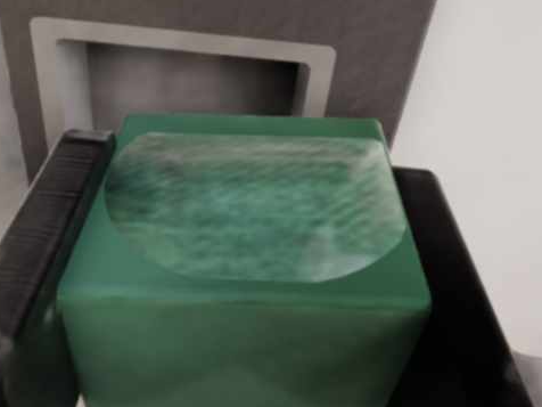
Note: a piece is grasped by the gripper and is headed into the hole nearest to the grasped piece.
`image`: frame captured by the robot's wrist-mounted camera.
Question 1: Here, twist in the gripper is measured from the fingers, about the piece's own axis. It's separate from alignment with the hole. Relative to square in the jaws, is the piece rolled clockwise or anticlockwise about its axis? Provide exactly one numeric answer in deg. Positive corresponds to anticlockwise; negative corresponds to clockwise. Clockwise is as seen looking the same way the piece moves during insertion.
+5
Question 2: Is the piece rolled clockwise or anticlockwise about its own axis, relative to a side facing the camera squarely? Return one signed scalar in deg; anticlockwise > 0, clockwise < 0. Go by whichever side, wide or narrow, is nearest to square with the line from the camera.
+2
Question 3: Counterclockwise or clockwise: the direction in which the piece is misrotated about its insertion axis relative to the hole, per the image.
counterclockwise
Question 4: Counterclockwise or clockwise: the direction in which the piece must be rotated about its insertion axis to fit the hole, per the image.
clockwise
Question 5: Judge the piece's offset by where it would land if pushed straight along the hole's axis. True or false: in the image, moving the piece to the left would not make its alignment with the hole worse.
True
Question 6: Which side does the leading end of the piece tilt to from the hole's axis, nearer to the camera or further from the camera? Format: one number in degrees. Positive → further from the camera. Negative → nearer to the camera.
-1
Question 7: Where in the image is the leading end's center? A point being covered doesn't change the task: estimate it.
x=249, y=198
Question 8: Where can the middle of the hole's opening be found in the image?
x=180, y=145
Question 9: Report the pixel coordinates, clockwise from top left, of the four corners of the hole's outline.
x=54, y=37, x=311, y=63, x=281, y=231, x=75, y=212
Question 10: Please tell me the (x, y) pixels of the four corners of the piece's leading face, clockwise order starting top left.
x=124, y=109, x=380, y=116, x=352, y=270, x=146, y=263
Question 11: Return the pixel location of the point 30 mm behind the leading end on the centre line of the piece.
x=241, y=350
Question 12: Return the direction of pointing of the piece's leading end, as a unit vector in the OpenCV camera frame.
[0.05, -0.62, 0.78]
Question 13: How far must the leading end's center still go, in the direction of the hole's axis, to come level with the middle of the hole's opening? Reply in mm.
15.6 mm
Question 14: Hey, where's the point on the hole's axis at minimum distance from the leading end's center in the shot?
x=169, y=195
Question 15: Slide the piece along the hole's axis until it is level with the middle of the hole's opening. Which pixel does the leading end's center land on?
x=251, y=147
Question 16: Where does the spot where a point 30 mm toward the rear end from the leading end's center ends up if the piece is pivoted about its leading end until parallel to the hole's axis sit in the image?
x=244, y=348
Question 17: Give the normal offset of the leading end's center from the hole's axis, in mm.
13.1 mm
